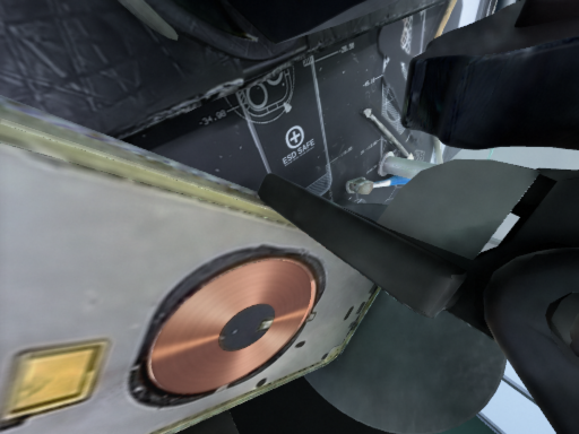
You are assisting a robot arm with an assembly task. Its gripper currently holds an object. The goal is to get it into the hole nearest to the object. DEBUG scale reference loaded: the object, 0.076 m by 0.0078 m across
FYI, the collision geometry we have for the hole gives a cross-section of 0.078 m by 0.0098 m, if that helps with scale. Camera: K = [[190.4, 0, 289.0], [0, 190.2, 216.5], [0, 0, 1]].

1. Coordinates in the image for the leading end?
x=363, y=304
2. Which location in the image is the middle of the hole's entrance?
x=360, y=303
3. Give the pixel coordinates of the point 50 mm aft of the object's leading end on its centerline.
x=302, y=312
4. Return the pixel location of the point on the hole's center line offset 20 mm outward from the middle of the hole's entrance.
x=353, y=312
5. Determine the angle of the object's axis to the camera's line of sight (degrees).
28°
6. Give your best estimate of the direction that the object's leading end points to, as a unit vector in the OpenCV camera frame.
[0.73, 0.23, 0.65]
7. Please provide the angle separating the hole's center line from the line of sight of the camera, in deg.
16°
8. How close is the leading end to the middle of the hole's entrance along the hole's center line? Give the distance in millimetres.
2.7 mm
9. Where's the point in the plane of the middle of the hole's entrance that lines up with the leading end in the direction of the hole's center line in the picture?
x=363, y=302
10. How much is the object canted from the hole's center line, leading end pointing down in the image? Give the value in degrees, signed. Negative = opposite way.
6
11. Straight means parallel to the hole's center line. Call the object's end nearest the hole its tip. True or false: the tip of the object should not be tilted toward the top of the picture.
False
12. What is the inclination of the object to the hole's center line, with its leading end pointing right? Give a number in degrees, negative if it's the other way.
18
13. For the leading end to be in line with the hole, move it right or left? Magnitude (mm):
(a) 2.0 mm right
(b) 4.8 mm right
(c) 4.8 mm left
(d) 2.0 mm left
d
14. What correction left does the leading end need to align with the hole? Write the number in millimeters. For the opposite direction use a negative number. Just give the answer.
2.0
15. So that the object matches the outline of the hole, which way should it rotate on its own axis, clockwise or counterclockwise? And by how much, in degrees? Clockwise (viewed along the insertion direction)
counterclockwise, 1°
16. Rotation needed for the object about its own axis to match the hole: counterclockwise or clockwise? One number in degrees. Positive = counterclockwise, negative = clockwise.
1
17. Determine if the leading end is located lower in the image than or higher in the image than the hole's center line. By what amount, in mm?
higher, 0.5 mm
